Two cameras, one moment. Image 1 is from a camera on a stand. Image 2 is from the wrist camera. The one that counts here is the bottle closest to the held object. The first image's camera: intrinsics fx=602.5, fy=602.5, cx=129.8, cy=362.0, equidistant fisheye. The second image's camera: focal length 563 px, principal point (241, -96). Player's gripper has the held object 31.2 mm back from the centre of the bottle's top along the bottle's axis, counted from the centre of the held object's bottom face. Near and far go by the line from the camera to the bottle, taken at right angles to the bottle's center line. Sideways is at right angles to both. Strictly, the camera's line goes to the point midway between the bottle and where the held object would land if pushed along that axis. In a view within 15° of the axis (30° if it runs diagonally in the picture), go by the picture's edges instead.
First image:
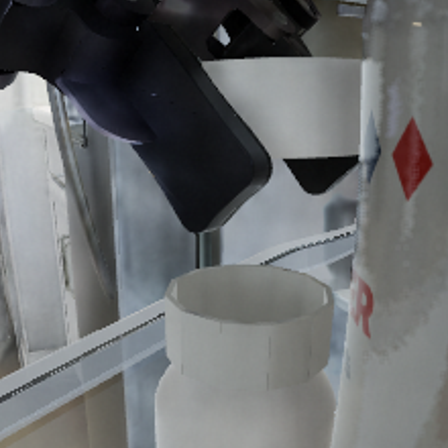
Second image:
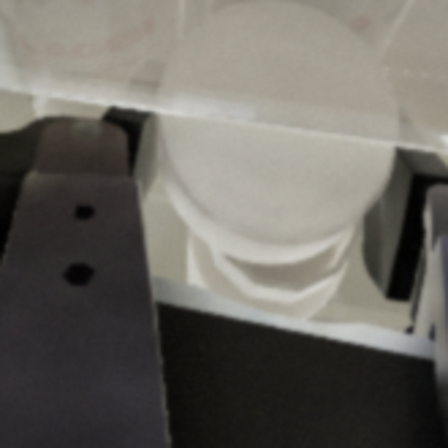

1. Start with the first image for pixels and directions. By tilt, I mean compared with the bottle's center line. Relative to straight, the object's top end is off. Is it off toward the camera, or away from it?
away
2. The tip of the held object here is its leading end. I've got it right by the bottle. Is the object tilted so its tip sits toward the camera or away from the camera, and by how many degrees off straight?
Tip toward the camera, 2°
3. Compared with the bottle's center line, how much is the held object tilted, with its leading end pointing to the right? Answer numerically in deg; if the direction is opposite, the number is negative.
3
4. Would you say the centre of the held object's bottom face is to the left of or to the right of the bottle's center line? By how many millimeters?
right, 5 mm
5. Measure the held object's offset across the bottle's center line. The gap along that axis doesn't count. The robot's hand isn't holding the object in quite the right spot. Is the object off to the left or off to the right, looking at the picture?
It's off to the right.
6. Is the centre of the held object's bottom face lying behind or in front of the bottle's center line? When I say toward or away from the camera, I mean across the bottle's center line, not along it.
behind
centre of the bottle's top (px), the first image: (250, 289)
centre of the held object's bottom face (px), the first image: (278, 146)
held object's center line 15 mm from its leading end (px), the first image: (274, 78)
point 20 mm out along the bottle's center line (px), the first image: (252, 202)
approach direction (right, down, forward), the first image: [0.05, 0.88, 0.47]
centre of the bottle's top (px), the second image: (284, 197)
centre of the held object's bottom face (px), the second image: (267, 137)
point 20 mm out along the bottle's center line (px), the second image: (297, 169)
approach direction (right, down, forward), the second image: [-0.10, 0.68, 0.73]
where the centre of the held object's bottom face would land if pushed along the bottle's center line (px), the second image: (250, 185)
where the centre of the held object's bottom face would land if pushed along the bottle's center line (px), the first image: (274, 281)
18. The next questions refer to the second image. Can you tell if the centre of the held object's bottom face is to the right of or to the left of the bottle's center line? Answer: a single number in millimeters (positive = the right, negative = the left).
-8
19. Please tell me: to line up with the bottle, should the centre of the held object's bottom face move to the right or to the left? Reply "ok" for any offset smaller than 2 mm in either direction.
right
